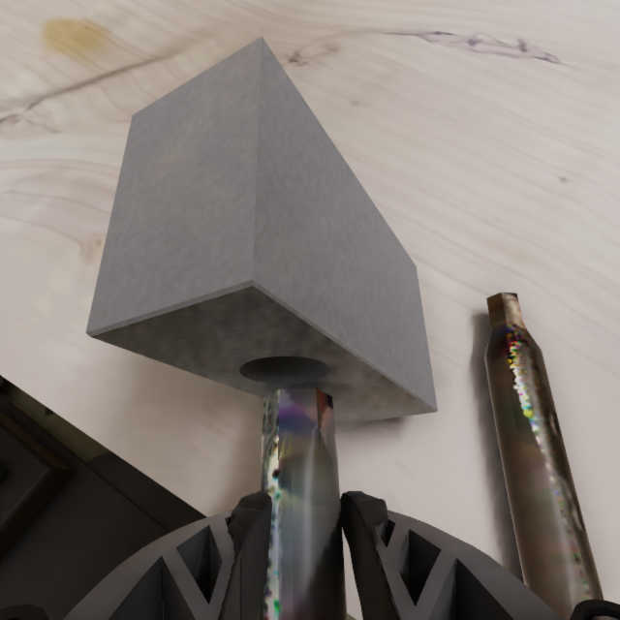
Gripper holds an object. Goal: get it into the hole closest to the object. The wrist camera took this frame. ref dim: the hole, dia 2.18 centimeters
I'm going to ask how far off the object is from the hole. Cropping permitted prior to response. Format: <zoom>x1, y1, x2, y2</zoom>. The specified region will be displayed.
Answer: <zoom>70, 250, 440, 620</zoom>
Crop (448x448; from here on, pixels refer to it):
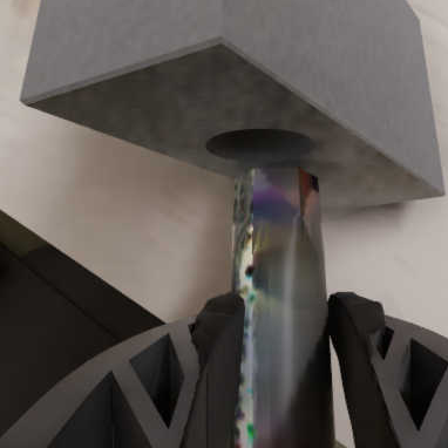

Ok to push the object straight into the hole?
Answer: No. Move the object 3 mm left and 15 mm closer to the camera. Then guide it straight in.
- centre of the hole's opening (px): [260, 147]
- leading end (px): [276, 178]
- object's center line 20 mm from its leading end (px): [278, 274]
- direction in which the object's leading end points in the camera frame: [-0.04, -0.89, 0.46]
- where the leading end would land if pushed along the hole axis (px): [276, 167]
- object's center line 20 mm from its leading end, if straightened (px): [277, 275]
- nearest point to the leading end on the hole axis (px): [260, 159]
